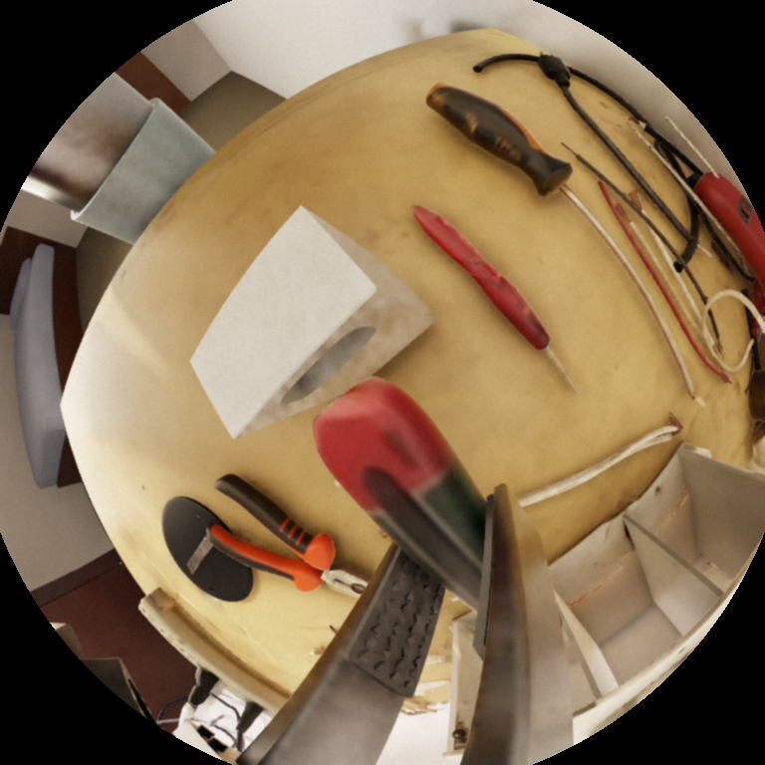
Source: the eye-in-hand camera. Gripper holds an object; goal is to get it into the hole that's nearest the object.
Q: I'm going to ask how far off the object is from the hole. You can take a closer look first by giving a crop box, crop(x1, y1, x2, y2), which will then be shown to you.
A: crop(200, 250, 640, 690)
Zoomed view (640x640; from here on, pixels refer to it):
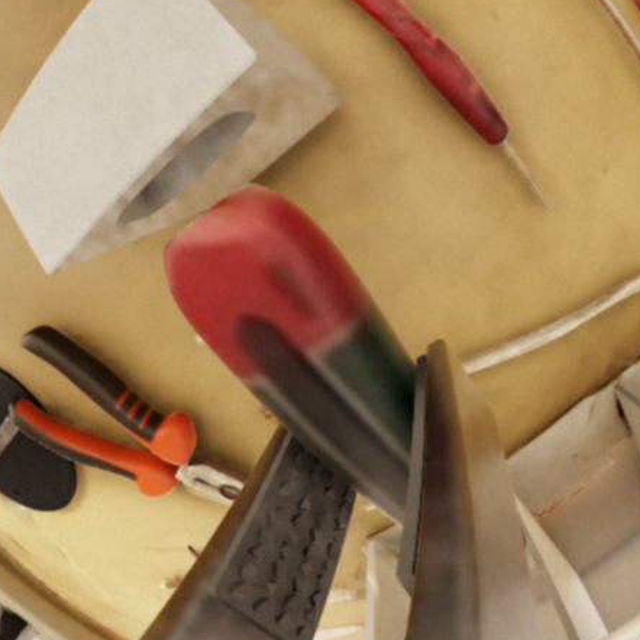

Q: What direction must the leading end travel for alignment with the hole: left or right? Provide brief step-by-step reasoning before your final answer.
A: Leading end at (204, 214), hole at (184, 171)
Gap along the axis ≈ 9.5 mm
Pushed straight in, it lands at (174, 173)
Its miss has a component of 9.2 px left
Scale that way ≈ 5.27 px/mm
Offset = 9.2 / 5.27 = 1.7 mm
So: right

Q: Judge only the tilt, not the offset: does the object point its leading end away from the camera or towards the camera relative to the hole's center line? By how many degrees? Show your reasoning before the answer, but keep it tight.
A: If it were straight, the object would be seen about 82° from end-on
It's seen about 87° from end-on
Its back end leans 87 - 82 = 5° away from the camera, so its leading end points towards the camera
So: 5° towards

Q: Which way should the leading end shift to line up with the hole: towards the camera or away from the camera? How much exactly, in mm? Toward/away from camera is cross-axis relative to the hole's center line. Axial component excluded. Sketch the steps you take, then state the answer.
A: Leading end at (204, 214), hole at (184, 171)
Gap along the axis ≈ 9.5 mm
Pushed straight in, it lands at (174, 173)
Its miss has a component of 4.3 px towards the camera
Scale that way ≈ 1.3 px/mm
Offset = 4.3 / 1.3 = 3.3 mm
So: 3.3 mm away

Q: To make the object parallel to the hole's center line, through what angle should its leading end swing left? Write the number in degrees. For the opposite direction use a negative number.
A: 0
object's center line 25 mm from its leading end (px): (288, 319)
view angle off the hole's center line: 76°
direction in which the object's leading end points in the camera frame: [-0.61, -0.79, 0.00]
